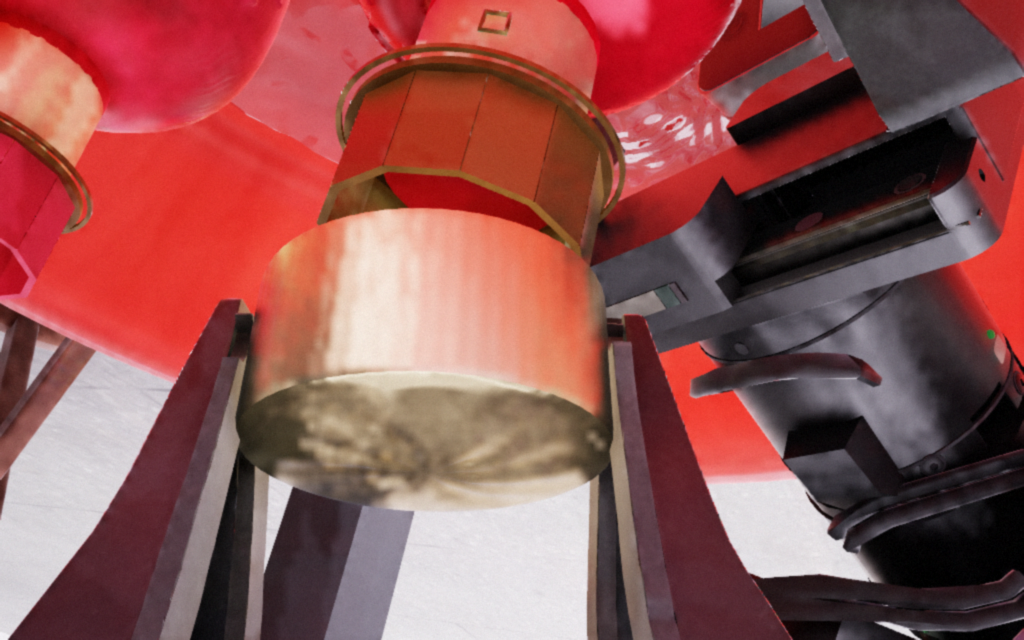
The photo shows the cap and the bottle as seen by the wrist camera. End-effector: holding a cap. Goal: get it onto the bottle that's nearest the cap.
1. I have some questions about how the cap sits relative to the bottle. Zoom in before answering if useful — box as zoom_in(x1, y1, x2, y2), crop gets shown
zoom_in(240, 110, 770, 640)
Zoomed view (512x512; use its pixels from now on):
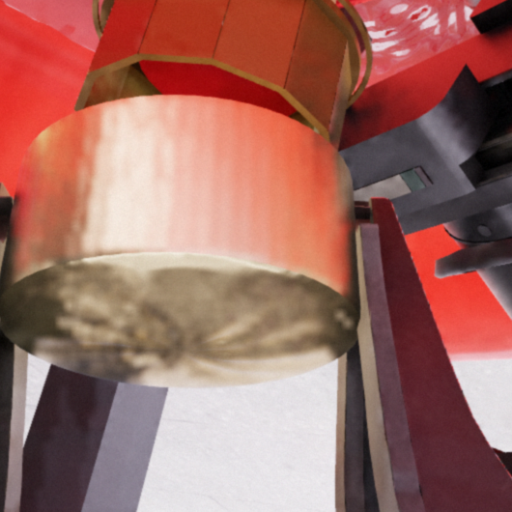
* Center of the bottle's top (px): (203, 140)
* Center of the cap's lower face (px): (188, 189)
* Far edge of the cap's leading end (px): (169, 258)
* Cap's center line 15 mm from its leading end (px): (183, 284)
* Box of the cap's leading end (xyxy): [20, 92, 351, 260]
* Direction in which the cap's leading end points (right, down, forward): [0.01, -0.87, 0.49]
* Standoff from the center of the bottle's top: 13 mm
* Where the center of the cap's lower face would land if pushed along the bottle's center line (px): (208, 118)
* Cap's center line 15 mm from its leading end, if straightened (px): (162, 281)

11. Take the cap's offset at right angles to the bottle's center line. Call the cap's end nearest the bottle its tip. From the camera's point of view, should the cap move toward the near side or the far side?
Toward the far side.

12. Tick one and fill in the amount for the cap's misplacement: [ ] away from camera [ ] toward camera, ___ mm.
Toward camera, 6 mm

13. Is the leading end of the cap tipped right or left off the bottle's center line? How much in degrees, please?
11° left

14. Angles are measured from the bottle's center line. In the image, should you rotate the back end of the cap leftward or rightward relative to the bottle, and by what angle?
Leftward, 11°
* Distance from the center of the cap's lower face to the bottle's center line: 6 mm
